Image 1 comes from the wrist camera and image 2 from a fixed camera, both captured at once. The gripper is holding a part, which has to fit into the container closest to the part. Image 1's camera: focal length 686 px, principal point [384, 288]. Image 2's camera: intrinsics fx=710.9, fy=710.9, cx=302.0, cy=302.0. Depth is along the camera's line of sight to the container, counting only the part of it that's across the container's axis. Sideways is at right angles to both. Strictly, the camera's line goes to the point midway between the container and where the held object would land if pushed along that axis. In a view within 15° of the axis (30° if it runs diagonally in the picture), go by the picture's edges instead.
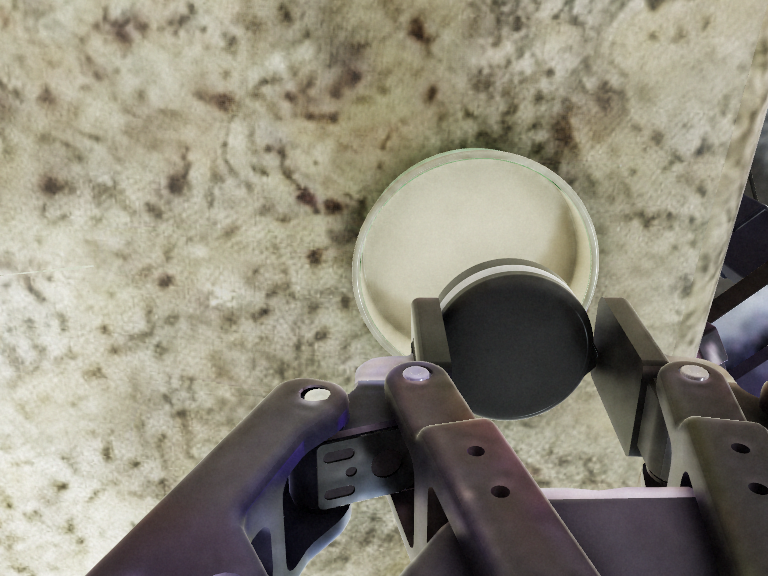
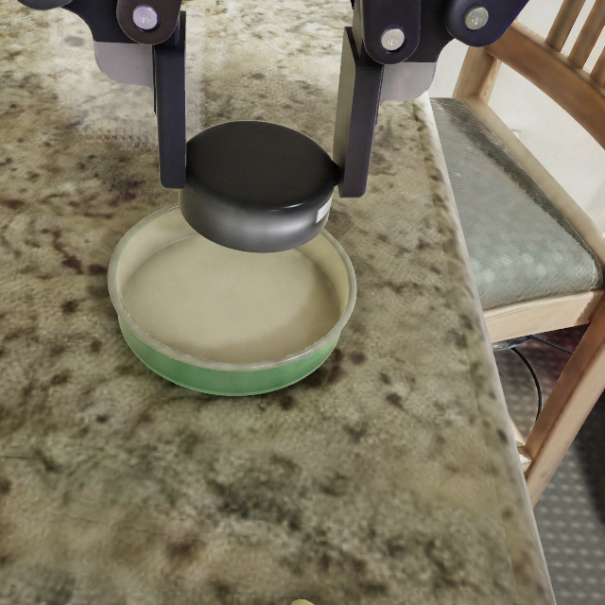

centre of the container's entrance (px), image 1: [475, 274]
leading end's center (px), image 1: [503, 329]
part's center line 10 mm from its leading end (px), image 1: [510, 346]
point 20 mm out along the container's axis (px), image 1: [485, 301]
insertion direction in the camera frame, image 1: [-0.01, -0.38, 0.93]
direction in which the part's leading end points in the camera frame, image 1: [-0.02, -0.37, 0.93]
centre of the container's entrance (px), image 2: [235, 271]
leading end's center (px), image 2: [254, 204]
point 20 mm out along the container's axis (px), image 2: [239, 219]
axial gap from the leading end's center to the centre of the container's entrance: 29 mm
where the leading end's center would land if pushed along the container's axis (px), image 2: [247, 281]
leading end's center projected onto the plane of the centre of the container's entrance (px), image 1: [486, 287]
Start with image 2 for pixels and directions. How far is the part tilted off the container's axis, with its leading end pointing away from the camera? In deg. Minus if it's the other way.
0
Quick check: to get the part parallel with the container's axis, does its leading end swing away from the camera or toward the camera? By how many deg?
0°
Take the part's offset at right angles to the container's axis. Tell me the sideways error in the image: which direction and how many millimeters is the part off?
Right, 4 mm
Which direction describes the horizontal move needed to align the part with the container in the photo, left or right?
Left
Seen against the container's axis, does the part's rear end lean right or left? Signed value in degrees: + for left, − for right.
-1
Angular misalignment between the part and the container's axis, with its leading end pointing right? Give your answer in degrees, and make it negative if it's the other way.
-1
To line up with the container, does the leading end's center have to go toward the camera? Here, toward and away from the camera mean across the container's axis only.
no
